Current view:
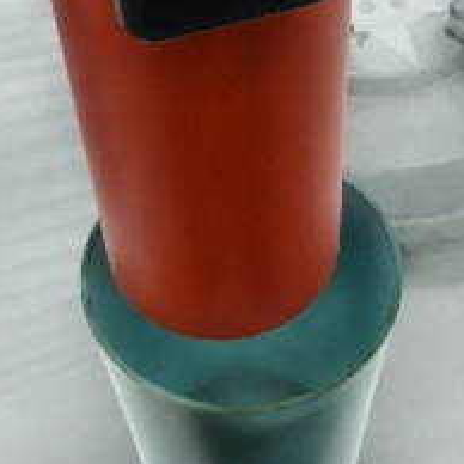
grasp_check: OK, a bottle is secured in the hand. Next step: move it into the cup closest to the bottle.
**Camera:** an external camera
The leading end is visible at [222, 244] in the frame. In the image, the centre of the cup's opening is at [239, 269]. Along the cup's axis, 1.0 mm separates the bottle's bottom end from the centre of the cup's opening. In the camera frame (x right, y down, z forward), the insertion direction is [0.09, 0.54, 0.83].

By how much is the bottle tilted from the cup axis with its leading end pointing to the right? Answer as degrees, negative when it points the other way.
1
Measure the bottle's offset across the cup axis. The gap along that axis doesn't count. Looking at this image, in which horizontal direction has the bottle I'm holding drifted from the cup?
To the left.
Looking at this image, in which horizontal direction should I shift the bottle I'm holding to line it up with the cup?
To the right.
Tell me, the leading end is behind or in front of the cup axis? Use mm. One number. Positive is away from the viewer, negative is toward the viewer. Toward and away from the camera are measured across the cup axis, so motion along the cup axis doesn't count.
3.9
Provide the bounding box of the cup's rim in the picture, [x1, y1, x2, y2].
[88, 148, 393, 406]
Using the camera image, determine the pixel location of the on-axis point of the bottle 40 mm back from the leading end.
[207, 65]
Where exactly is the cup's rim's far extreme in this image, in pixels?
[232, 148]
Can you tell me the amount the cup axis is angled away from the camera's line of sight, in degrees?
33°
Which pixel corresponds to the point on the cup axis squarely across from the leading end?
[239, 265]
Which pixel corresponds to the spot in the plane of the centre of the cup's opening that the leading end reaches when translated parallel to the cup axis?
[223, 248]
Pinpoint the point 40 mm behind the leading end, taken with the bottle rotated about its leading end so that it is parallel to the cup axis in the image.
[212, 64]
